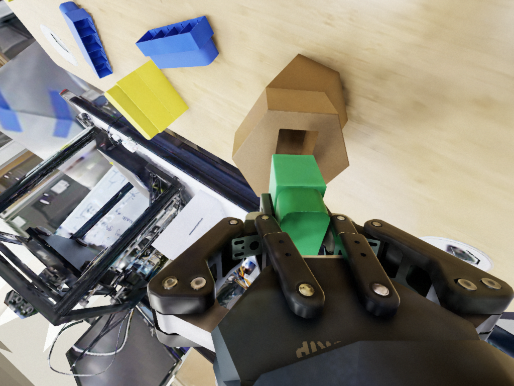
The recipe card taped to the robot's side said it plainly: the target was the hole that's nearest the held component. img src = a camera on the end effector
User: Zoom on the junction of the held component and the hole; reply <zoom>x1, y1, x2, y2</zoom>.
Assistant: <zoom>190, 110, 400, 320</zoom>
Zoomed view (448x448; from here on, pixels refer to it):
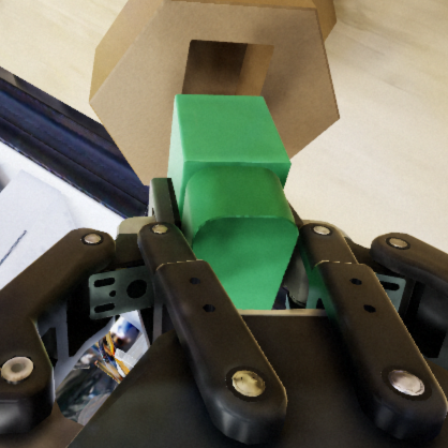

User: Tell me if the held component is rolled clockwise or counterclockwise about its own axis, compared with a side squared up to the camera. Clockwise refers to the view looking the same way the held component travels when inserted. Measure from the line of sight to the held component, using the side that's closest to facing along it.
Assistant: clockwise

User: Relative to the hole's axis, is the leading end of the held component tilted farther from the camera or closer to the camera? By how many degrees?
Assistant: farther, 4 degrees

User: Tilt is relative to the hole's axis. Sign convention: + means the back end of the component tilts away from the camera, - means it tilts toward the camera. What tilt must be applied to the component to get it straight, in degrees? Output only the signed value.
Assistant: +4

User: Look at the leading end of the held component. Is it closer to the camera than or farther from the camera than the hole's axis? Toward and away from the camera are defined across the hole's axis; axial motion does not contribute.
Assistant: farther

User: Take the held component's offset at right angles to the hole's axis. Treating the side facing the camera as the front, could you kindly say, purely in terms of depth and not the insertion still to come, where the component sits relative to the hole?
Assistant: Behind it

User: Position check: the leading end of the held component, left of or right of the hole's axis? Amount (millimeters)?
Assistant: left, 7.4 mm

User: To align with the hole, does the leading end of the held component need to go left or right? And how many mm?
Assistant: right, 7.4 mm

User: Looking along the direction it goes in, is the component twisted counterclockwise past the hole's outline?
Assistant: Yes.

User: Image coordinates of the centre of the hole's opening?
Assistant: (216, 111)

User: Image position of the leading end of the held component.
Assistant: (208, 165)

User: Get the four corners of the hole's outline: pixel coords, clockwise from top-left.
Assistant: (190, 39), (275, 45), (237, 168), (169, 165)

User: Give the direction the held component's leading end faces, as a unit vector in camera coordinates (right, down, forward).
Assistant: [-0.01, -0.64, 0.77]

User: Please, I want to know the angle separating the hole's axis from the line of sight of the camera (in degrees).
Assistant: 37 degrees

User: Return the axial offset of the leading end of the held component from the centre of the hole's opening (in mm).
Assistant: 27.0 mm

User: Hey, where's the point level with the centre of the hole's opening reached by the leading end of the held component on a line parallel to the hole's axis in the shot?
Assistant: (201, 123)

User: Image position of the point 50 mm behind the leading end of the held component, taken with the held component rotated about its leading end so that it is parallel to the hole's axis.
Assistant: (225, 273)

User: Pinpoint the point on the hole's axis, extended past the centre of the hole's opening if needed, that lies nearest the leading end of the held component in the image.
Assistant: (225, 153)
